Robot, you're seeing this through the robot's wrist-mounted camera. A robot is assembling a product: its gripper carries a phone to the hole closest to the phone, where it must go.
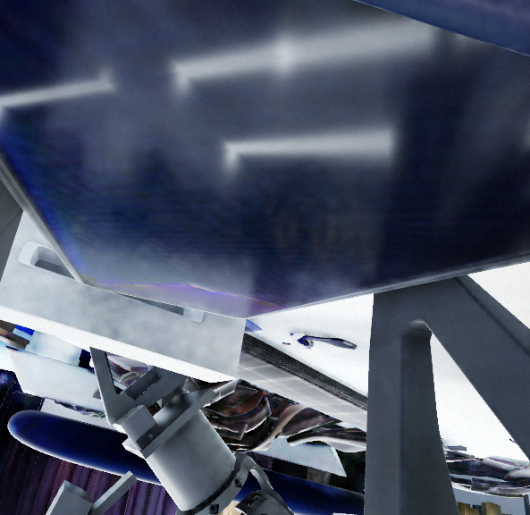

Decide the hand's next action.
Swing the phone's rear end 10° right and 9° up in the image, pivoting on its leading end. Twist it 5° clockwise, as seen from its rear end. Shift the phone 20.2 mm left and 6.2 mm up in the image. Then guide it straight in.

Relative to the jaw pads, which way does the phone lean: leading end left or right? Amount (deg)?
right, 1°

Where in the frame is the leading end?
(165, 294)

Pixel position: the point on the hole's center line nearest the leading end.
(121, 276)

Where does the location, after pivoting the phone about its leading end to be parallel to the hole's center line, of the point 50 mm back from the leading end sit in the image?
(206, 256)
